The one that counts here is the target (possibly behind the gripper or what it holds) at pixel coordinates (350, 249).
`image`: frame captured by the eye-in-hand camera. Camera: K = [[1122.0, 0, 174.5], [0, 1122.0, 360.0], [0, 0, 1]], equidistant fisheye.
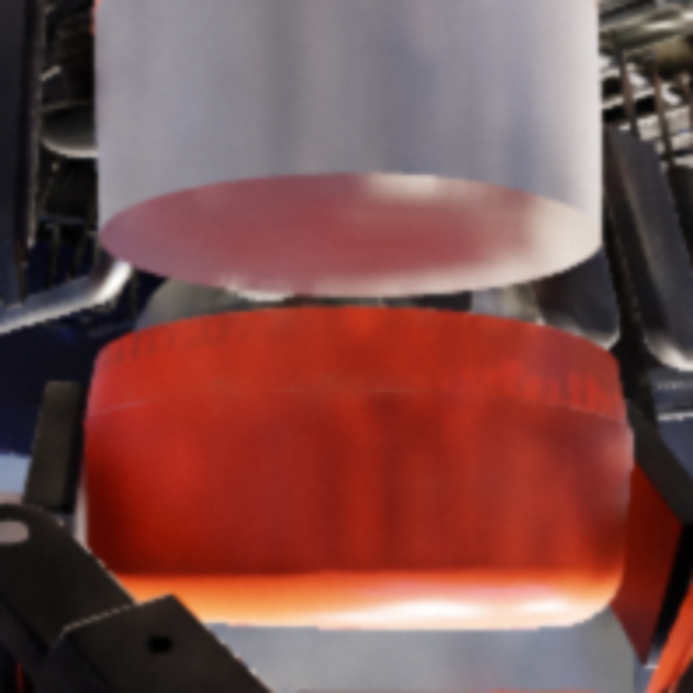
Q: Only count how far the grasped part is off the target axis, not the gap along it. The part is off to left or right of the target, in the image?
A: Right
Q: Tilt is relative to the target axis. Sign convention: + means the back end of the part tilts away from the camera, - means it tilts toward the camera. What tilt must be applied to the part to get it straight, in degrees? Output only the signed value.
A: +4
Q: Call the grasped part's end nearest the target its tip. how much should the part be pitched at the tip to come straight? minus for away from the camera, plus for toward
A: +4°
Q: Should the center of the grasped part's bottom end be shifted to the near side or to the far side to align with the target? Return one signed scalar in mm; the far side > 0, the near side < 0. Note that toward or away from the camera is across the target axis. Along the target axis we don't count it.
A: -9.1
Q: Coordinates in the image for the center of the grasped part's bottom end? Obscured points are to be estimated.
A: [357, 372]
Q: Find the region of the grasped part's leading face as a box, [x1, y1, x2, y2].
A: [95, 305, 617, 415]
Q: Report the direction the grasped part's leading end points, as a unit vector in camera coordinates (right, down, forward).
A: [0.04, -0.98, 0.21]
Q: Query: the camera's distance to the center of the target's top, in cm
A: 15.0 cm
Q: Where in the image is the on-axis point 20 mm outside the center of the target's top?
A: [350, 399]
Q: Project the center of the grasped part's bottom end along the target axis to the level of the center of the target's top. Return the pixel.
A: [356, 265]
